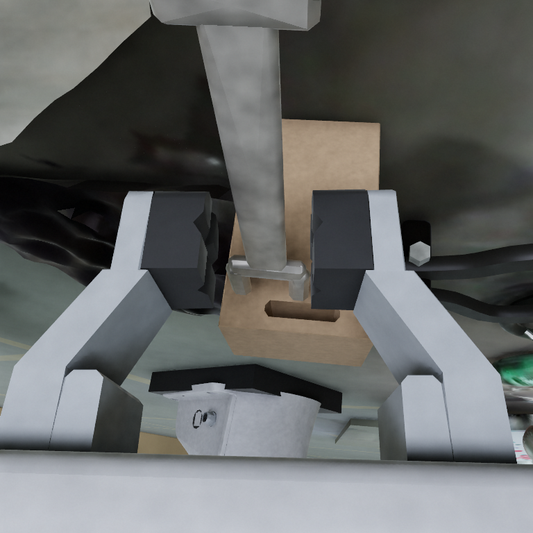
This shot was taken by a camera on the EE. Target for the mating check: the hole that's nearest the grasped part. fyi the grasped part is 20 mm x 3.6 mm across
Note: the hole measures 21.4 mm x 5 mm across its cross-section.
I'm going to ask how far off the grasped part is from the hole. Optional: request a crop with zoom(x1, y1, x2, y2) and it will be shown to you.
zoom(110, 130, 380, 400)
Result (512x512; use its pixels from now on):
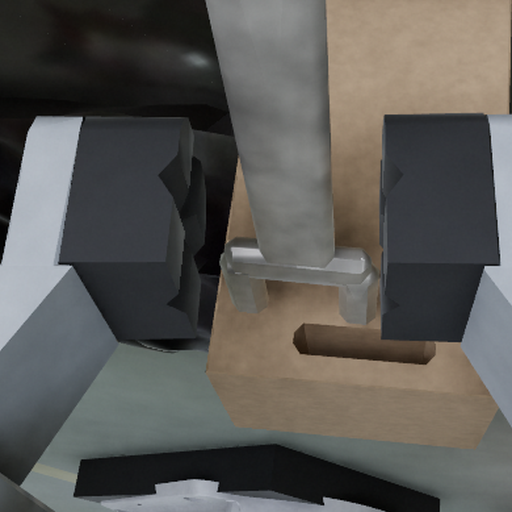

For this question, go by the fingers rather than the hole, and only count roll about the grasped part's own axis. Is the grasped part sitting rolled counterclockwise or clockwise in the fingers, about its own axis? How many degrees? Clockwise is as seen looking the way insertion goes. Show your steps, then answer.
Across its leading end, its midline runs from (233, 302) to (375, 316)
Square in the fingers, that would run from (233, 308) to (376, 309)
So it's rolled about 6° clockwise
=> 6 deg clockwise

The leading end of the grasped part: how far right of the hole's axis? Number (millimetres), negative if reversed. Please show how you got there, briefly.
Leading end at (304, 309), hole at (363, 343)
Gap along the axis ≈ 11.3 mm
Pushed straight in, it lands at (308, 335)
Its miss has a component of 54.6 px left
Scale that way ≈ 6.65 px/mm
Offset = 54.6 / 6.65 = 8.2 mm
=> -8.2

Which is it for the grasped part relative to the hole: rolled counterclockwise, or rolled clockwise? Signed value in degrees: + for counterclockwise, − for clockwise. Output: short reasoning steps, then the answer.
Across its leading end, its midline runs from (233, 302) to (375, 316)
Matched to the hole, that would run from (233, 303) to (375, 315)
So it's rolled about 1° clockwise
=> -1

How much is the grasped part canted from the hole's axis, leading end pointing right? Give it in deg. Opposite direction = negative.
-1

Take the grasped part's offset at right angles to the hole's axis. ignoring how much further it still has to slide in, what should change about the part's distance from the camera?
make it closer

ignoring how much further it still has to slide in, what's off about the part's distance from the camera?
it's too far

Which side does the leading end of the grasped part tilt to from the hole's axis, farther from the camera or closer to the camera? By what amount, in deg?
1 deg closer
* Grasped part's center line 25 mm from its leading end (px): (294, 230)
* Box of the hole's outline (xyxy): [291, 322, 436, 365]
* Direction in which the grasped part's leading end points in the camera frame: [0.05, 0.41, 0.91]
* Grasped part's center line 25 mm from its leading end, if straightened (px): (291, 232)
